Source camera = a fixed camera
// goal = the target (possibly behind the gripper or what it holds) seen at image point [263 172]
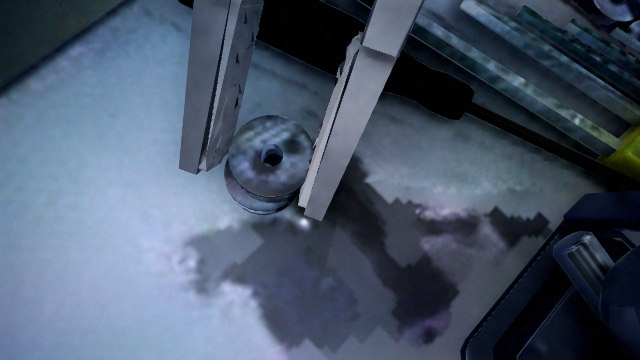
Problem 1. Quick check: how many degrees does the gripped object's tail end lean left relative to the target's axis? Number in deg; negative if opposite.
4
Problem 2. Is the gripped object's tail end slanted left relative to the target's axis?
Yes
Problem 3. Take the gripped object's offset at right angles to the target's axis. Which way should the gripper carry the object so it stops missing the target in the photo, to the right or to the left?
It should carry it to the left.
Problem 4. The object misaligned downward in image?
No
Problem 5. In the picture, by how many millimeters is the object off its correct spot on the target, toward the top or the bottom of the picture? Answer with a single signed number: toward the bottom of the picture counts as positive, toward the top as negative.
-1.6 mm
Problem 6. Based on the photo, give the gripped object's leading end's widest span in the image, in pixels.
80
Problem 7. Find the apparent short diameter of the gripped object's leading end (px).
77
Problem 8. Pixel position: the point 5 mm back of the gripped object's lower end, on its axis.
x=272, y=159
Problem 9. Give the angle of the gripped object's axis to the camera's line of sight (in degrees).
15
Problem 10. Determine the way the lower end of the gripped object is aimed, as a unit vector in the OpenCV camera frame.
[-0.04, 0.22, 0.98]
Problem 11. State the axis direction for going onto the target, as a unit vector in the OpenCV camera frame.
[-0.10, 0.20, 0.97]
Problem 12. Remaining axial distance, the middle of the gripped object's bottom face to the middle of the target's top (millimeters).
Hard to tell from nearly end-on: probably 1 to 14 mm. A look from the side would settle it.
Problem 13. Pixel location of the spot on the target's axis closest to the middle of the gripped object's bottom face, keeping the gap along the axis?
x=263, y=169
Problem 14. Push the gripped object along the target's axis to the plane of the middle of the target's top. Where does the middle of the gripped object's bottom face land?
x=274, y=167
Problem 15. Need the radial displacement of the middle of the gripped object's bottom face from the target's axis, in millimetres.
3.3
